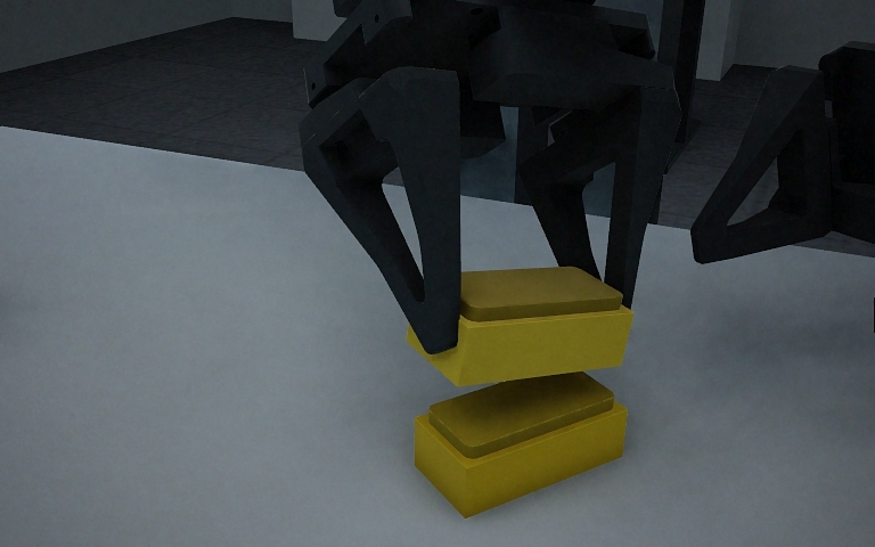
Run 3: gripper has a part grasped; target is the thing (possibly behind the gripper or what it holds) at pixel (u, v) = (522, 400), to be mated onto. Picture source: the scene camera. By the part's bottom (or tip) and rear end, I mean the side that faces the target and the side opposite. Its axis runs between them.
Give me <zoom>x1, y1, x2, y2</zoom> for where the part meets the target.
<zoom>300, 177, 670, 547</zoom>
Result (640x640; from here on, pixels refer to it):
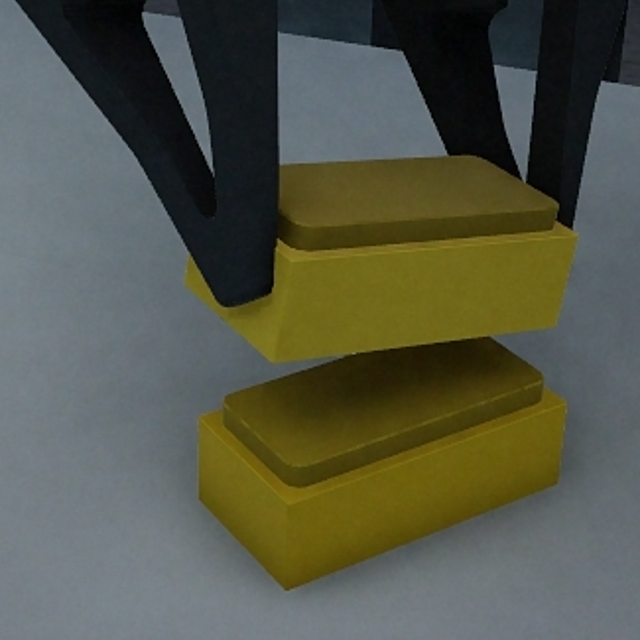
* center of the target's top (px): (385, 387)
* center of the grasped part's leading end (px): (372, 306)
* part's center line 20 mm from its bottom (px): (393, 206)
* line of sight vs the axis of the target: 58°
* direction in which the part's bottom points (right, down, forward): [-0.16, 0.93, 0.34]
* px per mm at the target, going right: 5.3
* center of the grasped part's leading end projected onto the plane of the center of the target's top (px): (368, 381)
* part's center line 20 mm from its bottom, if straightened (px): (377, 209)
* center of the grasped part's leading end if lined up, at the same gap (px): (390, 311)
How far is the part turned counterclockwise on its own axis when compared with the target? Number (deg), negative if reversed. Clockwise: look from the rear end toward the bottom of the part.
-1
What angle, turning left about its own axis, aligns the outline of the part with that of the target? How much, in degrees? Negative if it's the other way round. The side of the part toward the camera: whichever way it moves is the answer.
-1
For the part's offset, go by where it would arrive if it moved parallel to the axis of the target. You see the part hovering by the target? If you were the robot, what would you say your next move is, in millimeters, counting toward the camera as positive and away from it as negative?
+1.7 mm
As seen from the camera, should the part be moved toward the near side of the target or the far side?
near
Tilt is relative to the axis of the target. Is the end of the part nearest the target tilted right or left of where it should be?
left
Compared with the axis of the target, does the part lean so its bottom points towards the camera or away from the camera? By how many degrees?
towards, 6°
